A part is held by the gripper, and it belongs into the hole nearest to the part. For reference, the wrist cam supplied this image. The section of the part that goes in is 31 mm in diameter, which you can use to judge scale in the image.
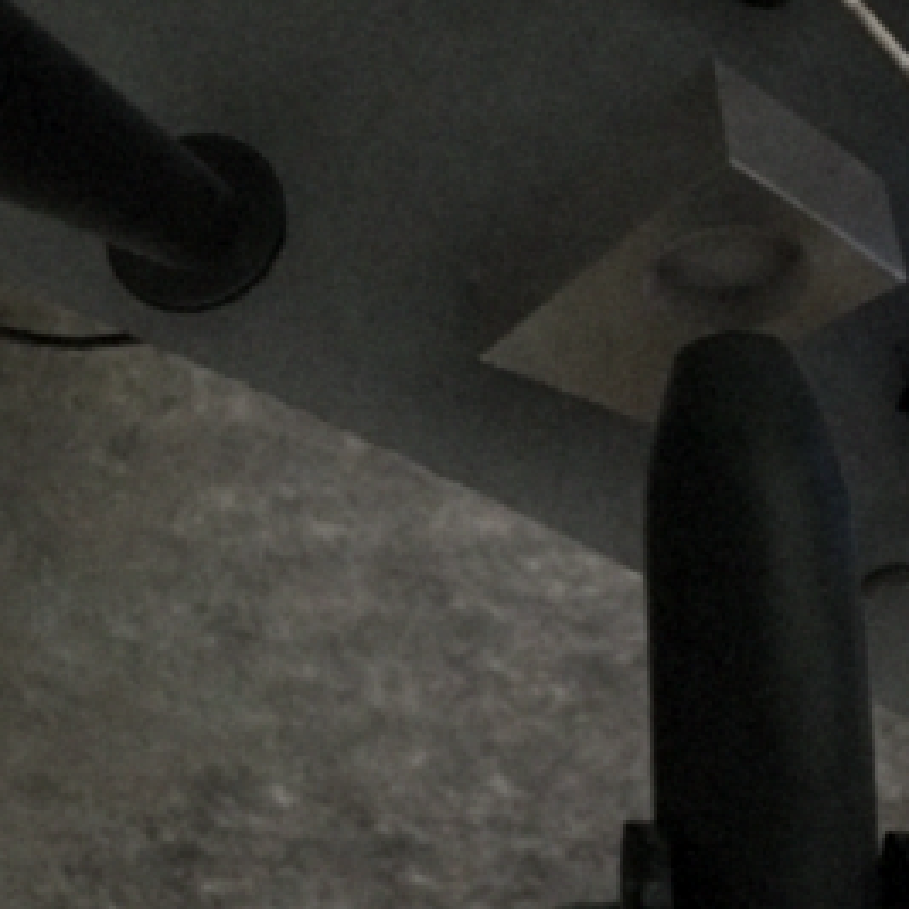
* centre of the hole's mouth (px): (729, 281)
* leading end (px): (733, 357)
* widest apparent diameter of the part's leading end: 128 px
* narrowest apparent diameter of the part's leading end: 62 px
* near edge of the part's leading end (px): (729, 325)
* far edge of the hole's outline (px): (734, 329)
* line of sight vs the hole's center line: 52°
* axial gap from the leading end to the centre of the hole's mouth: 13 mm
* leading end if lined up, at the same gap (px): (735, 335)
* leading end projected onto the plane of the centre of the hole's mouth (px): (727, 304)

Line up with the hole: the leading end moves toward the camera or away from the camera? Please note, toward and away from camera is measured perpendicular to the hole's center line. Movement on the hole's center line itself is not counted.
toward

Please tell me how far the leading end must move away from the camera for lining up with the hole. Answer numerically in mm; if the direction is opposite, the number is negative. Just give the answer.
-8

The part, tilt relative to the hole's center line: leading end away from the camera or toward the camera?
toward

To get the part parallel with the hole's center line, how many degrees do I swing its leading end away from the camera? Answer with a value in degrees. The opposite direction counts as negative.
+4
